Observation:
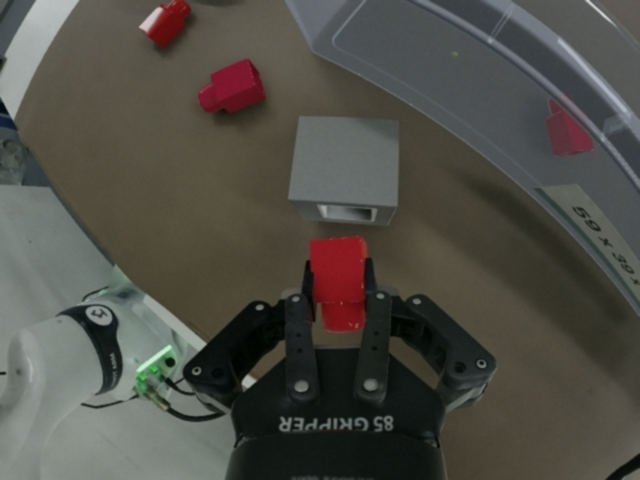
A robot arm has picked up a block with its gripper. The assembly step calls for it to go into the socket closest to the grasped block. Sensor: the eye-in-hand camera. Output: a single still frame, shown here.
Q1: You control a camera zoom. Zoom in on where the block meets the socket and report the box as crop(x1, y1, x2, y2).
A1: crop(270, 160, 490, 380)
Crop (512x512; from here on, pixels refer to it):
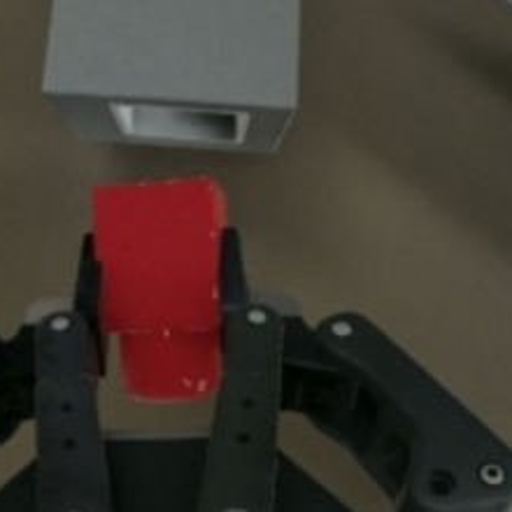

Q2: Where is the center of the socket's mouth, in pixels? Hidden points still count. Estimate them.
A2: (180, 124)

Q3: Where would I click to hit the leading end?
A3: (162, 191)

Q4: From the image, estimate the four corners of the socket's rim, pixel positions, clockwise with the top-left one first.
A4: (117, 106), (241, 114), (235, 141), (129, 133)

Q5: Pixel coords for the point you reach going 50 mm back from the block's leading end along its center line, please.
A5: (170, 372)

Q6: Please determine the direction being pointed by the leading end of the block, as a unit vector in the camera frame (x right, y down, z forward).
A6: [-0.04, -0.98, 0.18]

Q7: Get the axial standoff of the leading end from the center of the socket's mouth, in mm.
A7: 20 mm

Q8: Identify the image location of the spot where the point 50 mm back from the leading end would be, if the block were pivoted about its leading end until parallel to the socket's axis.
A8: (145, 371)

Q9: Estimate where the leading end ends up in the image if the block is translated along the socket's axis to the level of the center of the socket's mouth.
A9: (168, 122)

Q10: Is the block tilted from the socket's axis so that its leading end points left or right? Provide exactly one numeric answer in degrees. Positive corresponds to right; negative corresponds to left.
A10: -8

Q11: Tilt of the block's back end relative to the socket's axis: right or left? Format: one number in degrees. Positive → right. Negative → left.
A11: 8

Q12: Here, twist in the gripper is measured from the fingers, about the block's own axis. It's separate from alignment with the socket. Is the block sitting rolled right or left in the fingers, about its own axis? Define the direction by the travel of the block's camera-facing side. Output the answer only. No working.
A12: Left

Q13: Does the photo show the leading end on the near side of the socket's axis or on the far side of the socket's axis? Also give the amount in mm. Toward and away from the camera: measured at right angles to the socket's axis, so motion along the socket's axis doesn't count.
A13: Hard to tell from this view: somewhere between 9 mm to the near side and 4 mm to the far side. I'd look again from closer, or from another side.

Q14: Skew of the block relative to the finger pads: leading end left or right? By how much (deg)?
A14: Left, 1 degree

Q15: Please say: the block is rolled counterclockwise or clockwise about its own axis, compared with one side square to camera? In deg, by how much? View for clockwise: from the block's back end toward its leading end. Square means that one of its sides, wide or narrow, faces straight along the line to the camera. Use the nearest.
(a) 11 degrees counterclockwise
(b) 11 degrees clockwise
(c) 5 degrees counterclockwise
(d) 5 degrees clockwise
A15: a

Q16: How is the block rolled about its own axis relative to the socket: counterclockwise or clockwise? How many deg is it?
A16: Counterclockwise, 8 degrees

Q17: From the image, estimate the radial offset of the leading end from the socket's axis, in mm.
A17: 4 mm
